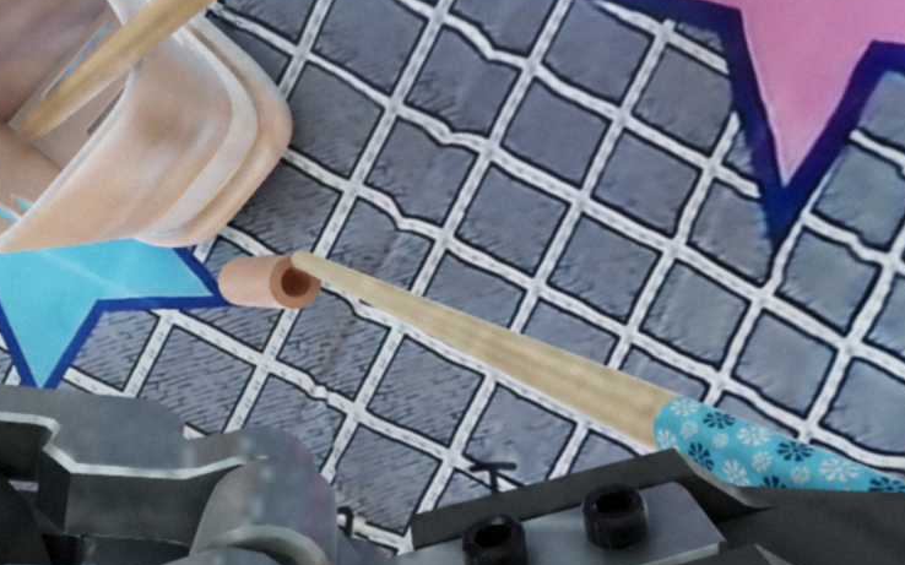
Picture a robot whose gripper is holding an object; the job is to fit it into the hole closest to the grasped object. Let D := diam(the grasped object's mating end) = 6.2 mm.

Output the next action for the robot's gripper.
Tilt the object's back end 10 degrees up in the image and 4 degrees away from the camera, pivoting on its leading end. Shift the object 7.2 mm down in the image. Then guide it straight in.
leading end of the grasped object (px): (299, 258)
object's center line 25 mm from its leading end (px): (328, 271)
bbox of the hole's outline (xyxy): [280, 266, 310, 297]
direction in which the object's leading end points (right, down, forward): [-0.58, -0.13, 0.80]
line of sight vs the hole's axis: 23 degrees
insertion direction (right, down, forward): [-0.65, 0.04, 0.76]
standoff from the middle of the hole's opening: 0.9 mm
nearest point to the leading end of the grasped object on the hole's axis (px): (297, 282)
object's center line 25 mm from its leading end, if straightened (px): (335, 257)
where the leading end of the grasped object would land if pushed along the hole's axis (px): (298, 258)
